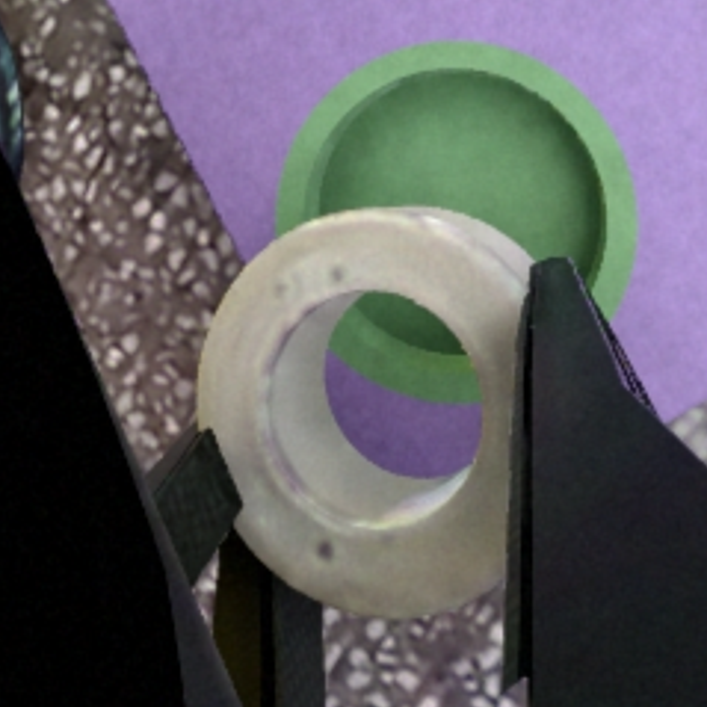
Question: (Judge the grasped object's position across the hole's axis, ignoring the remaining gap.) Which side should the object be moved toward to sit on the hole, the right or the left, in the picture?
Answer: right
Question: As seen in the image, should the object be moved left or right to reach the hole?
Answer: Right
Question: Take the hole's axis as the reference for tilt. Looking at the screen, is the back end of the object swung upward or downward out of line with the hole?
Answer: upward
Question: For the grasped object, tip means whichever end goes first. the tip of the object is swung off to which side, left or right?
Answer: right
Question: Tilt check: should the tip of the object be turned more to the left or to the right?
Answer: left
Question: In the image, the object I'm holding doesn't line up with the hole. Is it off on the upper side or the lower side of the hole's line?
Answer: lower
